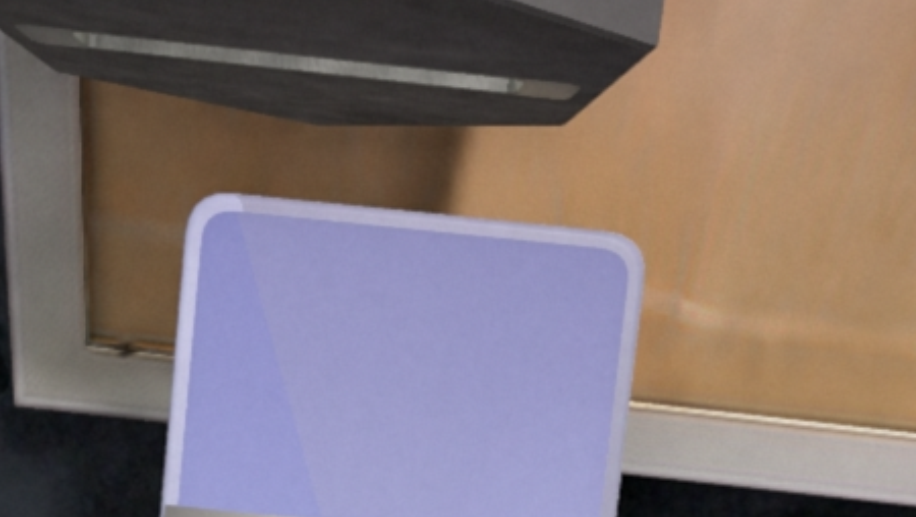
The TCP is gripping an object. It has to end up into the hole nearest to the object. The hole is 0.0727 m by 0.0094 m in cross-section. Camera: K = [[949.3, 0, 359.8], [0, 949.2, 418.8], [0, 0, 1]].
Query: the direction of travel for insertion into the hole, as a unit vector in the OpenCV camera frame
[0.10, -0.99, -0.13]
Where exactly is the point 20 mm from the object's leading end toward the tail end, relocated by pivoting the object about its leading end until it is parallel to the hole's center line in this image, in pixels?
(404, 340)
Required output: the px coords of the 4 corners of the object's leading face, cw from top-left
(201, 188), (638, 232), (623, 239), (210, 197)
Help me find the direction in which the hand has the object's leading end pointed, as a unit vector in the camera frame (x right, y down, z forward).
[0.10, -0.99, -0.07]
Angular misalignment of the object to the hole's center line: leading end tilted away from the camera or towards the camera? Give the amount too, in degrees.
3° away
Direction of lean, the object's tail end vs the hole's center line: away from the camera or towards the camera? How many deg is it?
3° towards
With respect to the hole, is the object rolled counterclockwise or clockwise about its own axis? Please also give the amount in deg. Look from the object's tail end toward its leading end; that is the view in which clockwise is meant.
1° counterclockwise
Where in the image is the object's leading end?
(418, 214)
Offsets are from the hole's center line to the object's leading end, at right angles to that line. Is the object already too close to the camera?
Yes
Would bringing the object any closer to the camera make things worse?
Yes
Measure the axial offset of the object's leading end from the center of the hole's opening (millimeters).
23
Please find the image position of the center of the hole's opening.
(300, 63)
